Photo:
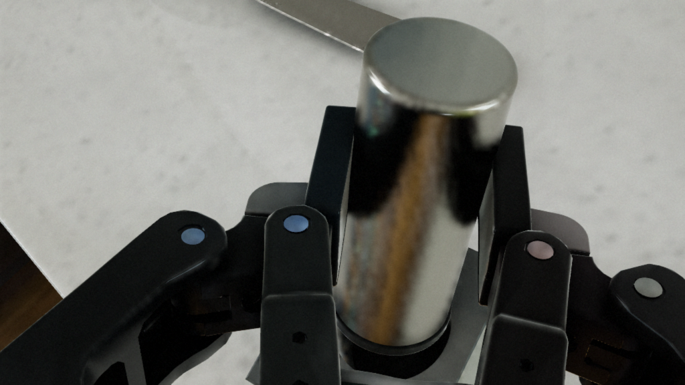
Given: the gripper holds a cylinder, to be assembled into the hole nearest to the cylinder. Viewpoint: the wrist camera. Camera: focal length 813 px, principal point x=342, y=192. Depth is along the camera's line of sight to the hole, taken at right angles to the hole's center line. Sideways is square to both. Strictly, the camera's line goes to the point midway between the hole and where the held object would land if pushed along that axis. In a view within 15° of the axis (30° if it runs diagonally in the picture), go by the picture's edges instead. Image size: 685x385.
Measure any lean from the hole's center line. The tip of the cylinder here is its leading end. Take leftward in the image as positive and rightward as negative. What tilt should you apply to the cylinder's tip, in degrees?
-21°
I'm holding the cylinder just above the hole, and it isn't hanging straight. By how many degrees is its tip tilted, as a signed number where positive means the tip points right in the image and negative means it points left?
-21°
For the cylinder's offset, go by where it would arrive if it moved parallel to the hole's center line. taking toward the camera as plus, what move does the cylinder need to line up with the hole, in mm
+1.9 mm
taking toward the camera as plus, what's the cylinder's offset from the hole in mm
-1.9 mm
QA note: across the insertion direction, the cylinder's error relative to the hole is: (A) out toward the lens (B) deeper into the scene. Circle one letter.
B
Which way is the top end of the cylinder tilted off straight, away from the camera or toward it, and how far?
Away from the camera, 15 degrees
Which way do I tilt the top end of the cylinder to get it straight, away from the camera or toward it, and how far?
Toward the camera, 15 degrees
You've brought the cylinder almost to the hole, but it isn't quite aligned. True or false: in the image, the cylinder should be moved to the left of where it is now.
True
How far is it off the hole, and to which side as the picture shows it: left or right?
1.5 mm to the right
